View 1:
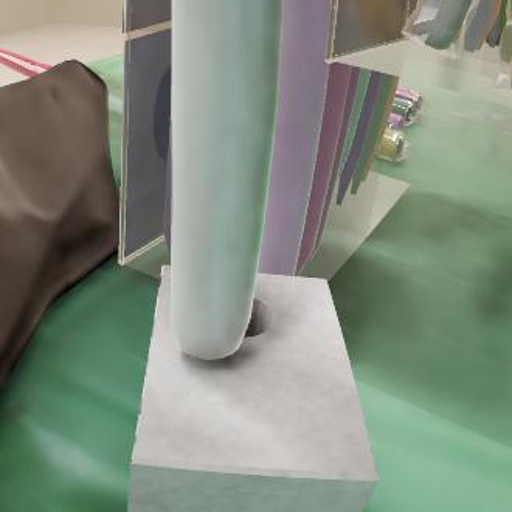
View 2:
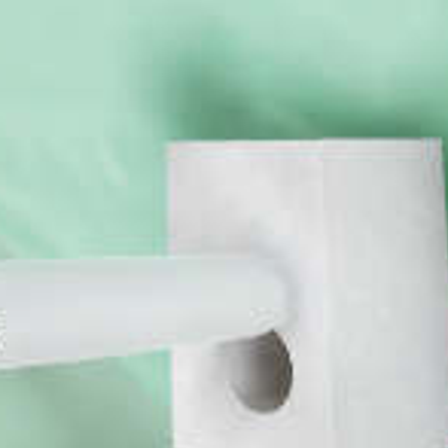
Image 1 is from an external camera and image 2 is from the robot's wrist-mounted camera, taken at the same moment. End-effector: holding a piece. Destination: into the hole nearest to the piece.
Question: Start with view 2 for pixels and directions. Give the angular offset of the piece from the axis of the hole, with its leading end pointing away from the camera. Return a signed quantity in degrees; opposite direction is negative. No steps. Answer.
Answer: +2

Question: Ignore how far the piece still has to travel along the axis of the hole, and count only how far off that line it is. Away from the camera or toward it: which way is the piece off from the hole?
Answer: toward

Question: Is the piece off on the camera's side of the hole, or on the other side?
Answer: the camera's side

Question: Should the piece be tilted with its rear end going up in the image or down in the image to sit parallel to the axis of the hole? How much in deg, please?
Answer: Down, 1°
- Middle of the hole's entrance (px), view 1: (234, 313)
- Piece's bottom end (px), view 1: (207, 345)
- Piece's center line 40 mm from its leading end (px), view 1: (226, 51)
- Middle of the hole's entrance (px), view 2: (258, 367)
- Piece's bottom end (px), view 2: (272, 293)
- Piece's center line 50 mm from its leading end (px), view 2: (12, 313)
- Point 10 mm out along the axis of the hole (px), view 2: (212, 375)
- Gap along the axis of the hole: 1 mm
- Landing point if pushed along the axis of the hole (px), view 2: (278, 292)
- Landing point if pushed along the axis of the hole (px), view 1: (206, 353)
